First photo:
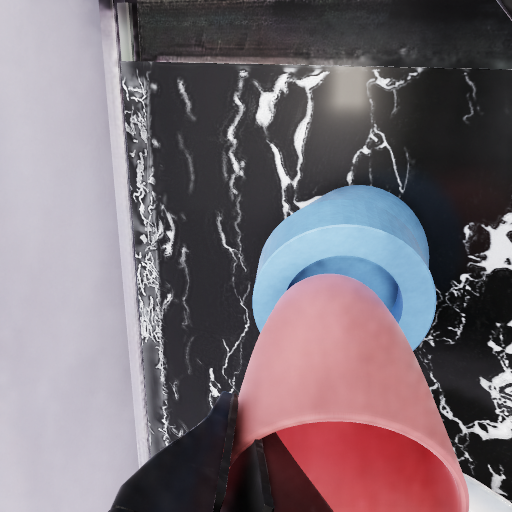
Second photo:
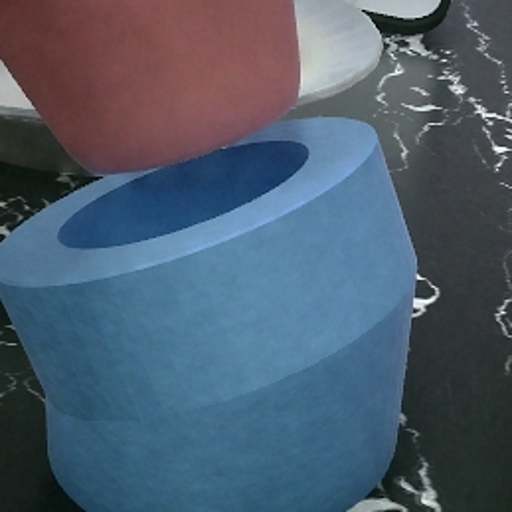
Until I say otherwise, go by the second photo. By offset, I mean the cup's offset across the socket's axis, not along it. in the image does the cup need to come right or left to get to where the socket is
left

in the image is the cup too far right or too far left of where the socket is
too far right

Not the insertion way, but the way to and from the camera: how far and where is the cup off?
4 mm too close to the camera

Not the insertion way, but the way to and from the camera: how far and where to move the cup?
4 mm farther from the camera

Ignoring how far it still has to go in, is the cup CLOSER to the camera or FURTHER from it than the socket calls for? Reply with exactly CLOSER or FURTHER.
CLOSER
